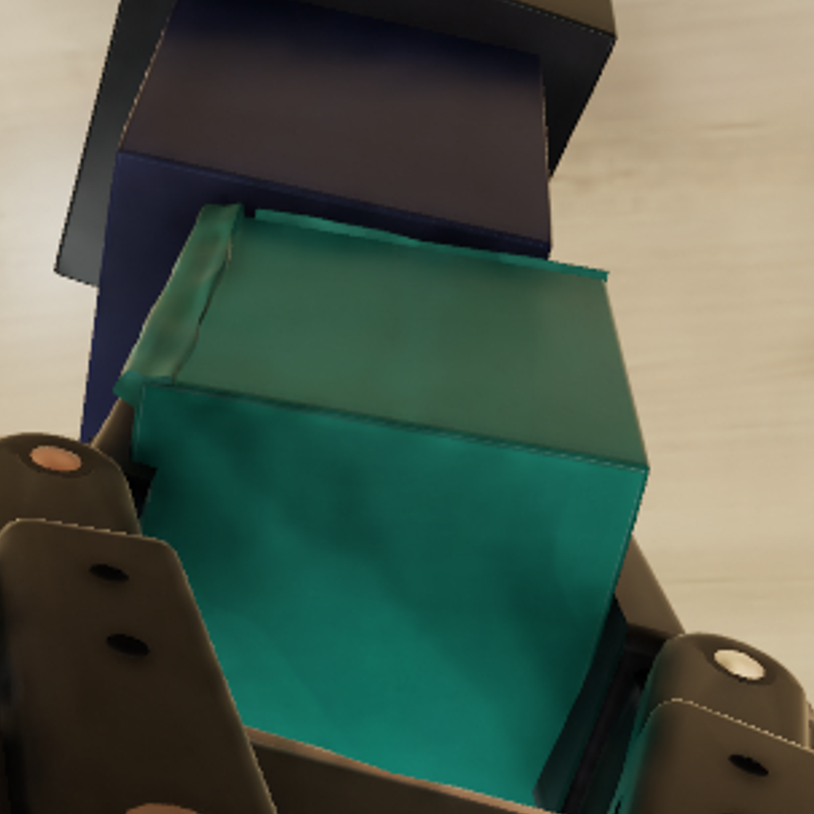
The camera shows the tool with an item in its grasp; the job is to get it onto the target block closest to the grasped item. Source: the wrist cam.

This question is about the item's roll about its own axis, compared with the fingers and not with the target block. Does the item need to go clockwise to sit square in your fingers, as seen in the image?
Yes
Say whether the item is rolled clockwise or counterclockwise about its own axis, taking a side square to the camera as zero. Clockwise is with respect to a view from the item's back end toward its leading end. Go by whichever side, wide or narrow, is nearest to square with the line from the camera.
Clockwise
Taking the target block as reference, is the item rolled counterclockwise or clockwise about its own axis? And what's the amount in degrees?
Counterclockwise, 3°
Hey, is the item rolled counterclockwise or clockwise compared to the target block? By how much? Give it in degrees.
Counterclockwise, 3°
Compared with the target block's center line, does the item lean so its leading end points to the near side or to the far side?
Far side
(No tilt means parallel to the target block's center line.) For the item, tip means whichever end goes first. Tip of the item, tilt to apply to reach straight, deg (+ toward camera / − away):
12°
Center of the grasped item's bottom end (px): [371, 412]
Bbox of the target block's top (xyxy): [70, 147, 557, 561]
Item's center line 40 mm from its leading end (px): [349, 600]
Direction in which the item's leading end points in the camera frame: [0.09, -0.45, 0.89]
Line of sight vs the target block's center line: 37°
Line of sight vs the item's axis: 26°
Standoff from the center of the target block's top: 5.3 mm
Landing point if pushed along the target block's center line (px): [374, 385]
